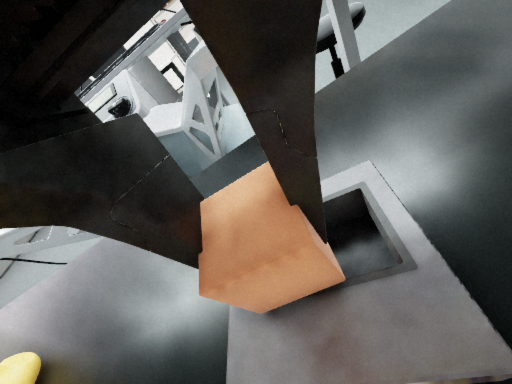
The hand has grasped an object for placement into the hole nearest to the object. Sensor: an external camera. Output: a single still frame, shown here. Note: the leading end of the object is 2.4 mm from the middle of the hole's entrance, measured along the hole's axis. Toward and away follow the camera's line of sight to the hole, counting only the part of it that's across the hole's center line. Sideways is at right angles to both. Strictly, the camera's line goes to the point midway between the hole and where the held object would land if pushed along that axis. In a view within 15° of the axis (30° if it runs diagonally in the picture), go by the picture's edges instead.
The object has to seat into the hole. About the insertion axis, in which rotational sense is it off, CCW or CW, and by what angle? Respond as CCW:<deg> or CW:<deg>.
CCW:6

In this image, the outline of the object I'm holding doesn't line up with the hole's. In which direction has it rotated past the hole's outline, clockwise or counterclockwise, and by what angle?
Counterclockwise, 6°.

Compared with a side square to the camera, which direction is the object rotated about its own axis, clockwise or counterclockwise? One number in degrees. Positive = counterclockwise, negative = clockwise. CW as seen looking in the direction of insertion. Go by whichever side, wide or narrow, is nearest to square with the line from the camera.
-31

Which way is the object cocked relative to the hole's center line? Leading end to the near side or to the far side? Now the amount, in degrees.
Far side, 5 deg

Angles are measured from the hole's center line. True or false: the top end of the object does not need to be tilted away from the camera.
False
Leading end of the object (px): (287, 255)
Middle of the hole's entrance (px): (332, 234)
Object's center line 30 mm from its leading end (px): (249, 225)
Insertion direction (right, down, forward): [0.52, 0.60, 0.61]
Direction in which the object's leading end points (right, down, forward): [0.51, 0.53, 0.68]
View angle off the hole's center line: 32 deg
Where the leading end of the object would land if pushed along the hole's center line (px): (289, 257)
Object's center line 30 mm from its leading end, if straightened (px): (248, 217)
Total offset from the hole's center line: 20.4 mm
